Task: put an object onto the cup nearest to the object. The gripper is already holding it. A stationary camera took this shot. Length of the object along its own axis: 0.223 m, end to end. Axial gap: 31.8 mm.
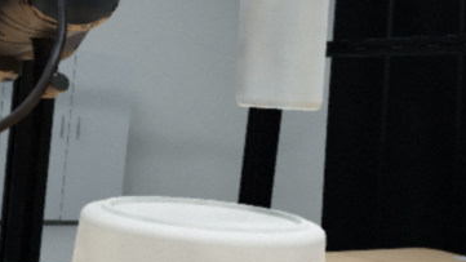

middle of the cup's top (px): (207, 216)
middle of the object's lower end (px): (278, 107)
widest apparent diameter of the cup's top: 245 px
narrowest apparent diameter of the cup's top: 32 px
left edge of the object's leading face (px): (236, 105)
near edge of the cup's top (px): (197, 234)
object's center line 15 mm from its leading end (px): (281, 53)
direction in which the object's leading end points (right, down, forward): [-0.06, 0.99, 0.14]
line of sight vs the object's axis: 89°
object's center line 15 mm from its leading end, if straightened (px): (284, 54)
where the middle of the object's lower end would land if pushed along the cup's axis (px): (266, 218)

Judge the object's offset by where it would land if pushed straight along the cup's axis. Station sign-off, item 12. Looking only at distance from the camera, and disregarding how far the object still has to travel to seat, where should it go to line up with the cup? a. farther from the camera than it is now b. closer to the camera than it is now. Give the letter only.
b

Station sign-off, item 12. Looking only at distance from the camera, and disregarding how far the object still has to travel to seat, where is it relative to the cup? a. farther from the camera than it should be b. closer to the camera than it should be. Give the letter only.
a

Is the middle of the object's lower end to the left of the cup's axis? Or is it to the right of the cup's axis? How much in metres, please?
0.0163 m right

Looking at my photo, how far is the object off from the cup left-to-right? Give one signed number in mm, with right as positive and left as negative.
+16.3 mm

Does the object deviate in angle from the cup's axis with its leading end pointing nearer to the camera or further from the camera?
further

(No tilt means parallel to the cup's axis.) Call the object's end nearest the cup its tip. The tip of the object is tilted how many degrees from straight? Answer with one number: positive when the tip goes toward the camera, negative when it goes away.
-4°

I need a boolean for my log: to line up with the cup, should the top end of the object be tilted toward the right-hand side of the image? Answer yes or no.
yes

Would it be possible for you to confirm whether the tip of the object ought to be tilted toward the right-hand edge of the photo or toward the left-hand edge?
It ought to be tilted toward the left-hand edge.
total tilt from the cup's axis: 5°
